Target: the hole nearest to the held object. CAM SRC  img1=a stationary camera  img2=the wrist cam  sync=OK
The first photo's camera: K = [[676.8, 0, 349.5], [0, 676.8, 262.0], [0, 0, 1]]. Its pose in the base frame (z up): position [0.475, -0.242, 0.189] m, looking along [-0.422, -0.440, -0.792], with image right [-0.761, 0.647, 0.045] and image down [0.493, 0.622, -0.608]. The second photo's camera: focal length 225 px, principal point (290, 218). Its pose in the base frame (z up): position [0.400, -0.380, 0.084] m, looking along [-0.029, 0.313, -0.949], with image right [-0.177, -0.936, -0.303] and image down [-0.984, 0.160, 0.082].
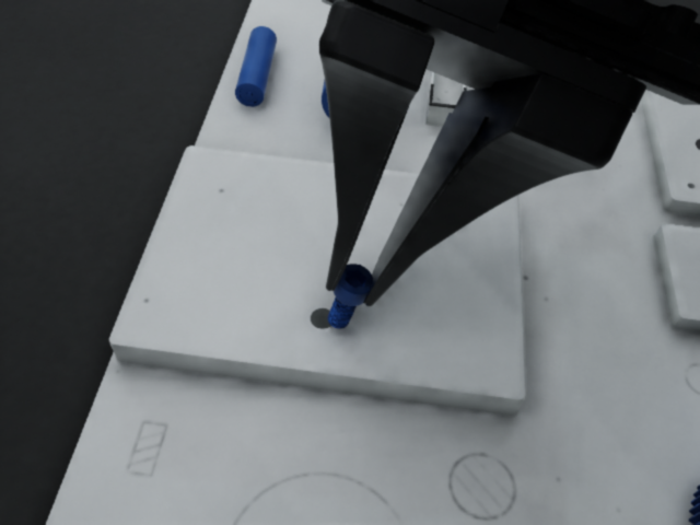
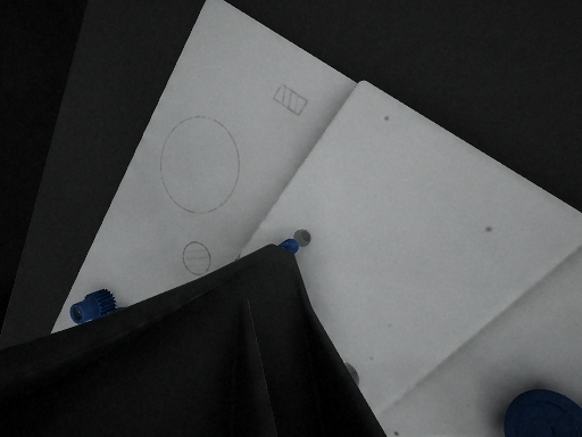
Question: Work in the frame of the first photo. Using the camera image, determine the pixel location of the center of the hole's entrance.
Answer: (322, 318)
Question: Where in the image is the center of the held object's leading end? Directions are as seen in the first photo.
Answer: (338, 320)
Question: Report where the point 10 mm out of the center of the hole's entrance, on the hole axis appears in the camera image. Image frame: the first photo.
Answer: (322, 303)
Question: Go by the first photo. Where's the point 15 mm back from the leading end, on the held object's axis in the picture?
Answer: (347, 298)
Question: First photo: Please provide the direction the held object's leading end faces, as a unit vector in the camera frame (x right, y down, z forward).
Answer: [-0.23, 0.56, 0.79]
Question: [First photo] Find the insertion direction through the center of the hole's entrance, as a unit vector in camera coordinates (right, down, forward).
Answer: [-0.05, 0.61, 0.79]
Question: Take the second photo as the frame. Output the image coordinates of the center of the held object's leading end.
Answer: (291, 245)
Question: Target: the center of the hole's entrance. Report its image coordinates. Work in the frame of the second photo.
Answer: (302, 237)
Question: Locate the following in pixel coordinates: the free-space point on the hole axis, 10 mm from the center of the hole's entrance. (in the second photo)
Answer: (296, 241)
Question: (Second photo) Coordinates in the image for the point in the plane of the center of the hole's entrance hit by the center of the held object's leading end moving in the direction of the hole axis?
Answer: (292, 244)
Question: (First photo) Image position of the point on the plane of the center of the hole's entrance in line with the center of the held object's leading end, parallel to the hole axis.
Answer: (337, 323)
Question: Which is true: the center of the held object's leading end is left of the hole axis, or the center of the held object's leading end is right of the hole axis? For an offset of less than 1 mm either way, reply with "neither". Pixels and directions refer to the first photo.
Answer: right
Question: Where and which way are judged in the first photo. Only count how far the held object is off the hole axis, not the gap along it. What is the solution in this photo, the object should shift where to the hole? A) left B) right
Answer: A
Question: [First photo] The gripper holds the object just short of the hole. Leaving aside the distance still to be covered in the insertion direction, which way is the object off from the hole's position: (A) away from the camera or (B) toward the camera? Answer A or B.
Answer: B
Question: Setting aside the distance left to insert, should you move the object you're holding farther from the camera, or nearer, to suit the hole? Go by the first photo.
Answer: Farther
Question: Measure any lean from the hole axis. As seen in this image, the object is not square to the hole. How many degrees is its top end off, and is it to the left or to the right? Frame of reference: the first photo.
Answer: 10.5 degrees, to the right
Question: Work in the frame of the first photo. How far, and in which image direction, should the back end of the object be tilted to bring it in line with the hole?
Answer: 10.5° to the left
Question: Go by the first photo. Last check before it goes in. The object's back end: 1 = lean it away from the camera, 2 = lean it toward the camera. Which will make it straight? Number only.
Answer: 1
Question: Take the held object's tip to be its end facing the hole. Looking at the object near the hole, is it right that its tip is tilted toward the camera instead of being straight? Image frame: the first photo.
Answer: No
